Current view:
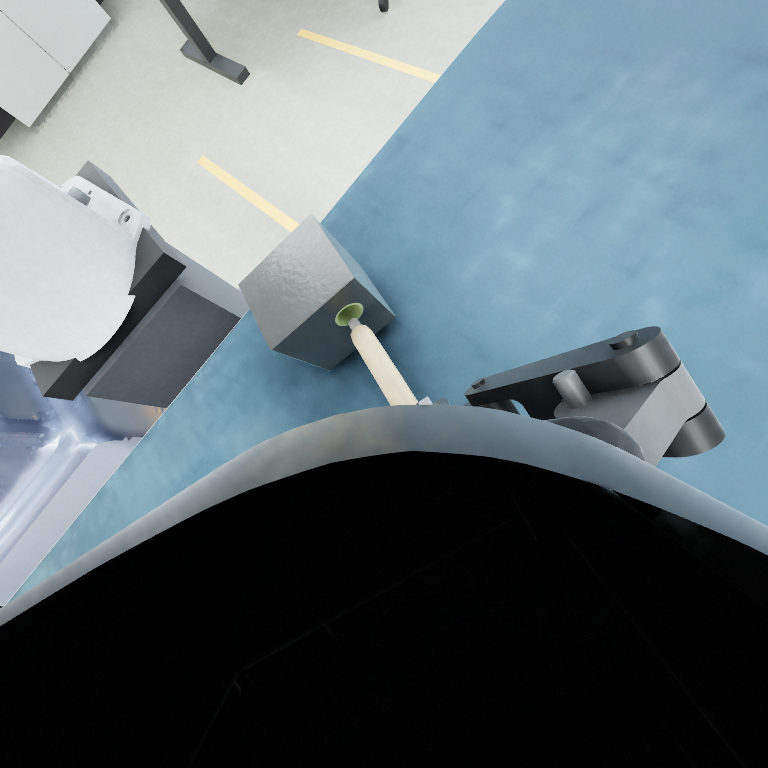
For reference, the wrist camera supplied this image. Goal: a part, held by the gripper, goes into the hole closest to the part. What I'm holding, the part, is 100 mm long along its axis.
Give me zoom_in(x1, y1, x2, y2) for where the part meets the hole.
zoom_in(290, 290, 400, 400)
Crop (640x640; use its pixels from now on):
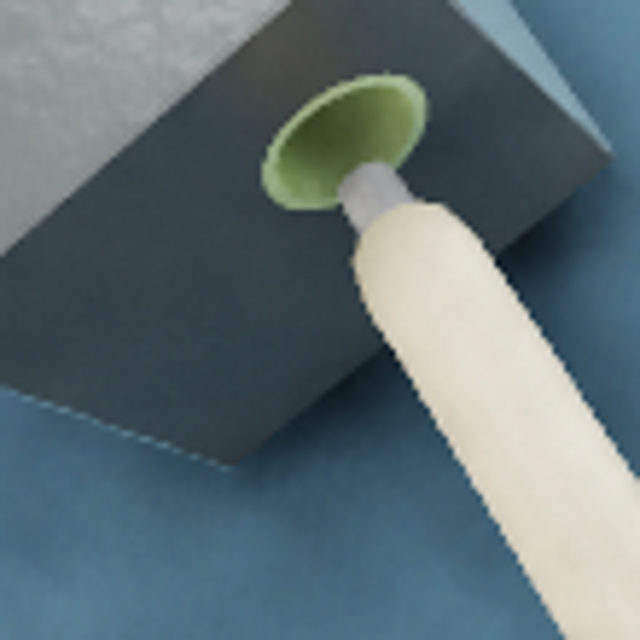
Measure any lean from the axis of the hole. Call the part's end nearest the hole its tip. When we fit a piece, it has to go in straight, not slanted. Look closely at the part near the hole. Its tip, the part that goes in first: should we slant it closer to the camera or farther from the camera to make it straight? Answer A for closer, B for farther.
B
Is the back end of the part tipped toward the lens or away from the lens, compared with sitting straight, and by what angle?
Away from the lens, 2.7°
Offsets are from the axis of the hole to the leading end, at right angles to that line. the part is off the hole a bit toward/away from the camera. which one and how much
away, 1.9 mm
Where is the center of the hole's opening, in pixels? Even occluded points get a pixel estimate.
(346, 144)
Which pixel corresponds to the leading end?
(361, 176)
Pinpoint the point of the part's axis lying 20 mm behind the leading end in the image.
(460, 335)
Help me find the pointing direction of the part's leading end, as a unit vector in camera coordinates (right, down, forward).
[-0.50, -0.81, 0.31]
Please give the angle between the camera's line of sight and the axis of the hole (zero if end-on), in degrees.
56.2
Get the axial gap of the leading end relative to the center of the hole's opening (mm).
2.7
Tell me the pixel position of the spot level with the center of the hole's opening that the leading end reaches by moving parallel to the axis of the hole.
(348, 156)
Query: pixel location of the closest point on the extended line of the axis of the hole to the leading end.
(359, 164)
